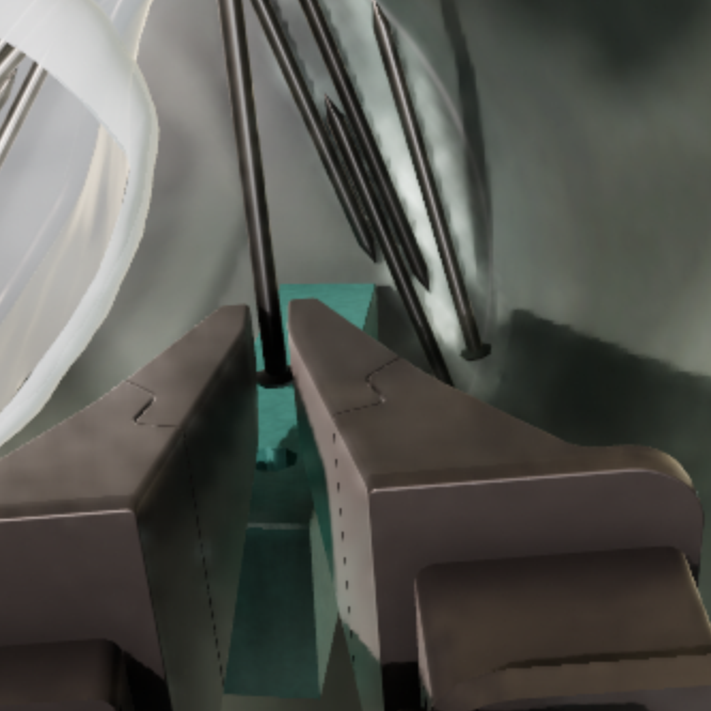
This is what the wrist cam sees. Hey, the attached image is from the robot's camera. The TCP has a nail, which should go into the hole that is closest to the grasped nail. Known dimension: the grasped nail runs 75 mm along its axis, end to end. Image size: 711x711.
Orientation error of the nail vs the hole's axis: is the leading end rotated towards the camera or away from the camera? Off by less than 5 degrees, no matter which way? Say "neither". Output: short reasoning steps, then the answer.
Leading end at [277, 380]
50 mm back along its center line: [233, 29]
If it were straight, that would be at [255, 26]
The difference has a component of 0.4 px towards the camera
At about 1.32 px/mm, that's 0.4 / 1.32 = 0.3 mm
Its rear end leans asin(0.3 / 50) = 0° that way
Final answer: neither

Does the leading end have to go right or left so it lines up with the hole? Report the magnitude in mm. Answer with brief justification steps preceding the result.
Leading end at [277, 380], hole at [271, 459]
Gap along the axis ≈ 12.9 mm
Pushed straight in, it lands at [283, 463]
Its miss has a component of 11.3 px right
Scale that way ≈ 6.94 px/mm
Offset = 11.3 / 6.94 = 1.6 mm
Final answer: Left, 1.6 mm

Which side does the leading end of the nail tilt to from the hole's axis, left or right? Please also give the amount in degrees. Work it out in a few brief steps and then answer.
Leading end at [277, 380]
50 mm back along its center line: [233, 29]
If it were straight, that would be at [255, 26]
The difference has a component of 21.6 px left
At about 7.75 px/mm, that's 21.6 / 7.75 = 2.8 mm
Its rear end leans asin(2.8 / 50) = 3° that way, so its leading end points right
Final answer: Right, 3 degrees

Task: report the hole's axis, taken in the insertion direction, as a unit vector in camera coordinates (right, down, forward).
[0.06, 0.95, 0.32]

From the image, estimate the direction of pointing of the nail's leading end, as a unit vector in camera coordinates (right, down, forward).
[0.12, 0.94, 0.33]
